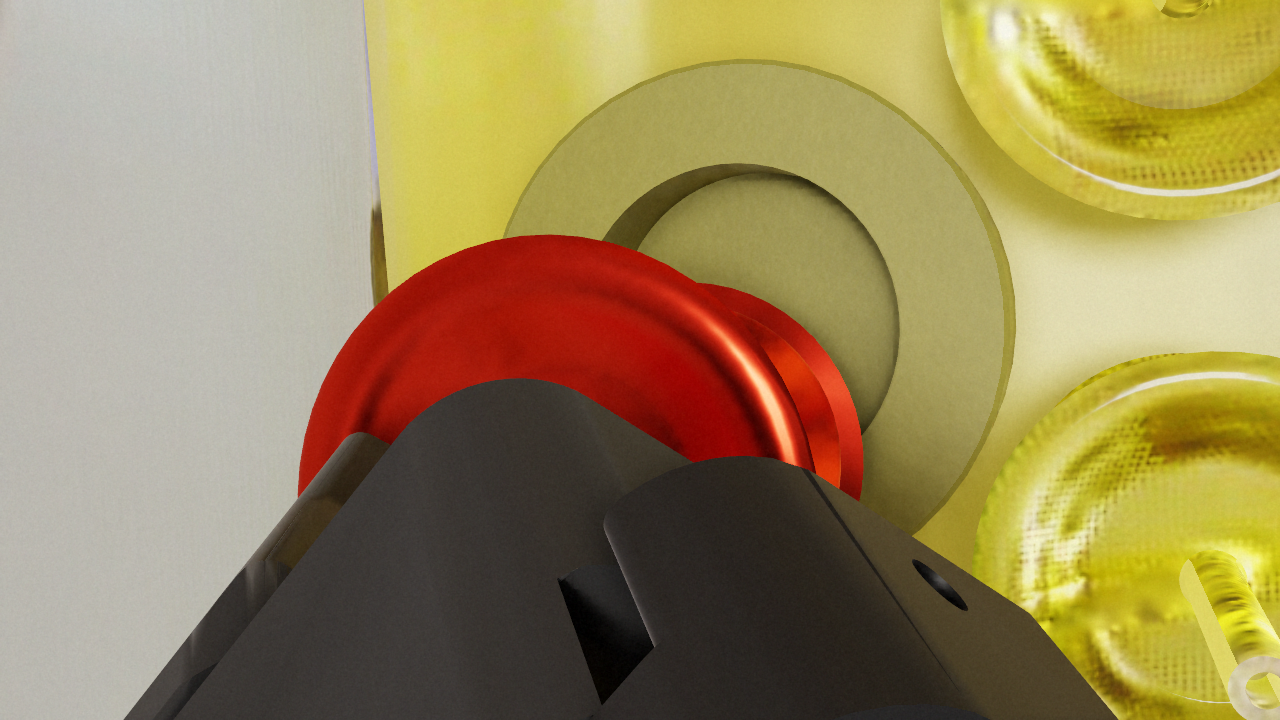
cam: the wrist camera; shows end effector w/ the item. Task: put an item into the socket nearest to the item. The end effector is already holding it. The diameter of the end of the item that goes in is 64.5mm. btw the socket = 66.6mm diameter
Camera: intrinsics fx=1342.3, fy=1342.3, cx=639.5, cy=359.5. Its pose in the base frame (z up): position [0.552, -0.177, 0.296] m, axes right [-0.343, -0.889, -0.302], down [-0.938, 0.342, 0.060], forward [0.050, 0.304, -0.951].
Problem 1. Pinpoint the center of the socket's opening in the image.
(732, 329)
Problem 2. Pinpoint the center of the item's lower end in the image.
(689, 457)
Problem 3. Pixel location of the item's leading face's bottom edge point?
(687, 630)
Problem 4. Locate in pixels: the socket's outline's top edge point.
(733, 163)
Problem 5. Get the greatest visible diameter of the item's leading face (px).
349
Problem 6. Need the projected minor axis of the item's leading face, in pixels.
333
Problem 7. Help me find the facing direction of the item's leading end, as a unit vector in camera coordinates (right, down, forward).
[0.29, -0.03, 0.96]
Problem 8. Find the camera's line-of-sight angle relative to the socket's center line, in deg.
14
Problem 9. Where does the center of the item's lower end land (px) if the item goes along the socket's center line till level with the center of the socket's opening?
(723, 440)
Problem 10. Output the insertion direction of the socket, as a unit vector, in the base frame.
[0.00, 0.00, -1.00]
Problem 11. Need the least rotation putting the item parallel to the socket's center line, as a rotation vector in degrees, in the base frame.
[-1, -1, 0]
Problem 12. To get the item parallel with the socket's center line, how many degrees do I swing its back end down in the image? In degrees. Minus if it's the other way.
2
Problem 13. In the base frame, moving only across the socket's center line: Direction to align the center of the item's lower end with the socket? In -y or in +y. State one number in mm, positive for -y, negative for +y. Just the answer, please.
9.8
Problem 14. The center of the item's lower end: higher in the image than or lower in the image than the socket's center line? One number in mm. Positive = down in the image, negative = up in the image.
22.7
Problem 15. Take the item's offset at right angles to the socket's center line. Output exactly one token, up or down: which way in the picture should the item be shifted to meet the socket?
up
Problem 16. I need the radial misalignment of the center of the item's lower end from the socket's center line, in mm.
22.8
